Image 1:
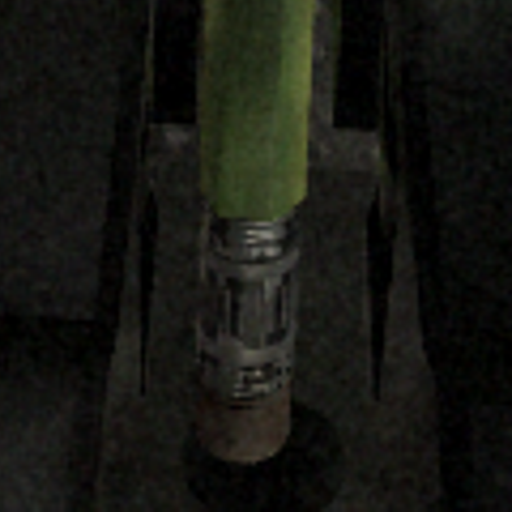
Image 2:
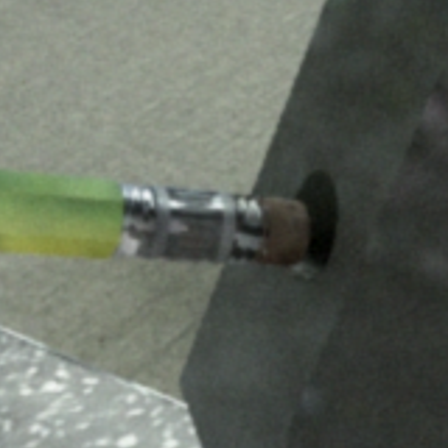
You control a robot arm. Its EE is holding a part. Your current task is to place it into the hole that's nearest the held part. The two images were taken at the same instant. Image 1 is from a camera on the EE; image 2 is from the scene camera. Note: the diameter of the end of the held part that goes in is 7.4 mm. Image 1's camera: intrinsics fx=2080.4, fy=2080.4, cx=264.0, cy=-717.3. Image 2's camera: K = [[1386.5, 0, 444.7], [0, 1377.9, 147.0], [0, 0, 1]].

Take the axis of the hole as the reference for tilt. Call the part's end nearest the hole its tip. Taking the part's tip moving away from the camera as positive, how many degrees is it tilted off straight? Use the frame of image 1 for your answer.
-5°
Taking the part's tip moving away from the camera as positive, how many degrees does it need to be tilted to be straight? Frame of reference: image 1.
5°
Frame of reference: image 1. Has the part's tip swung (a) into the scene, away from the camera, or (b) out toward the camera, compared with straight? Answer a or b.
b
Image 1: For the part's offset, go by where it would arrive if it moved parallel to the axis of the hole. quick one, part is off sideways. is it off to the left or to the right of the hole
to the left
